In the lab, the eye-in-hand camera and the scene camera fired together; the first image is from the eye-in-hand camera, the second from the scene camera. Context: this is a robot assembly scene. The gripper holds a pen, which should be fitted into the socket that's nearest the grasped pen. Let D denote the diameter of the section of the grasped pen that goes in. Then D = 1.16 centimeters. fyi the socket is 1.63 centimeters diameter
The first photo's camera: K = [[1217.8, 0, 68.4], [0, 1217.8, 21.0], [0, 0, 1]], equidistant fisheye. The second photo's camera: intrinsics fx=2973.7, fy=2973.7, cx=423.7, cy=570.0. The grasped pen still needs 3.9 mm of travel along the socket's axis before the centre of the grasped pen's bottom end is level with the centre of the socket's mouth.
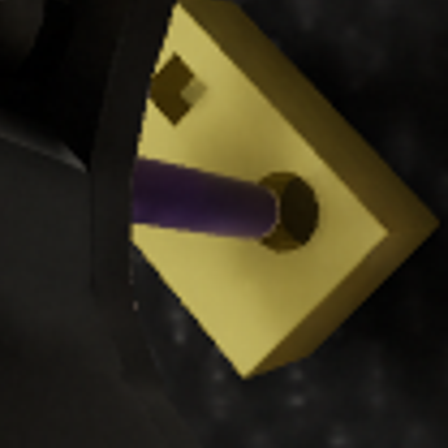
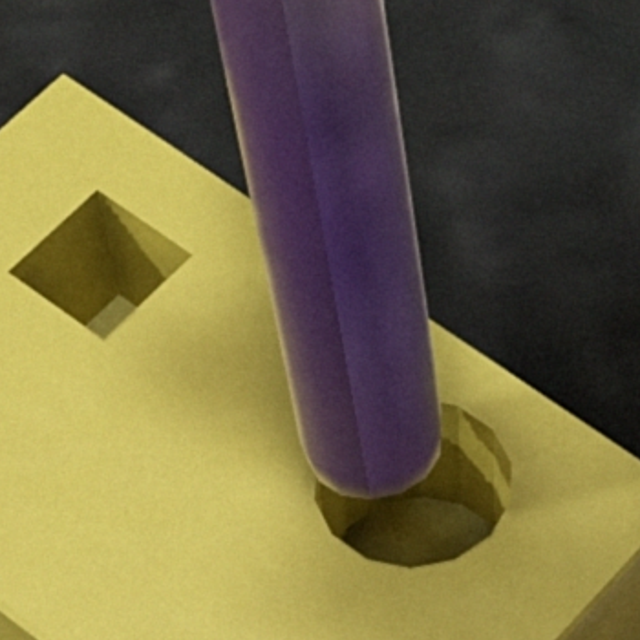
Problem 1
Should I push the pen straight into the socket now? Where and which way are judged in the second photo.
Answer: No. Swing the pen's rear end 3 degrees to the right and 7 degrees nearer to the camera, pivoting on its leading end. Move the pen 2.9 mm to the right. Then slide it straight in.
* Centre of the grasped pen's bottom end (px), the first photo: (260, 212)
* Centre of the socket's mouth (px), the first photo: (281, 211)
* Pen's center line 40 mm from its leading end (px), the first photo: (144, 192)
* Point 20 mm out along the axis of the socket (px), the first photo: (234, 216)
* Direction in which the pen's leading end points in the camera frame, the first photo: [0.62, 0.21, 0.76]
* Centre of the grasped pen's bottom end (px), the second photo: (375, 459)
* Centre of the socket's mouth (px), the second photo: (413, 481)
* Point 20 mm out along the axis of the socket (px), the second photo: (403, 342)
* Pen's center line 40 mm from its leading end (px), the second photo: (316, 96)
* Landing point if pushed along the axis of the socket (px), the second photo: (378, 485)
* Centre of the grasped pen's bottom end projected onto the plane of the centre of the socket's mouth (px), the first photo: (268, 211)

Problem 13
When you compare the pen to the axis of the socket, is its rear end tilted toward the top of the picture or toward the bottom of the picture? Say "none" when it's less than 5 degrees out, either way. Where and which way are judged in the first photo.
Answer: Up

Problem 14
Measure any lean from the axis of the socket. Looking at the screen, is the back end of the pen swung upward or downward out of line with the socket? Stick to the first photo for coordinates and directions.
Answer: upward
